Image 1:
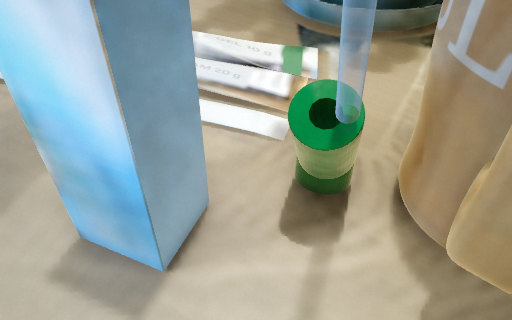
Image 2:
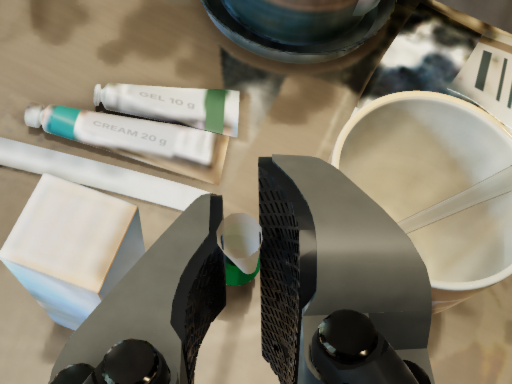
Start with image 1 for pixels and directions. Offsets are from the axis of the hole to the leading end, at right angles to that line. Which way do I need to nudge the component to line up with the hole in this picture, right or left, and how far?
Left, 7.2 mm

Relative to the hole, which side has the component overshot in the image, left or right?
Right

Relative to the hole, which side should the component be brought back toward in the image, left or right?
Left

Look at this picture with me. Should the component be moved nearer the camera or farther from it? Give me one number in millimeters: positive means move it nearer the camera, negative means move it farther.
-1.6 mm

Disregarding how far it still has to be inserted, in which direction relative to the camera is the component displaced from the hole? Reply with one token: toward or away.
toward

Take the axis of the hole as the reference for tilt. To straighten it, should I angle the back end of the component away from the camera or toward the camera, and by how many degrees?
Toward the camera, 14 degrees

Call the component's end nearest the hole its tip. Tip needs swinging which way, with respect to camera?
Away from the camera.
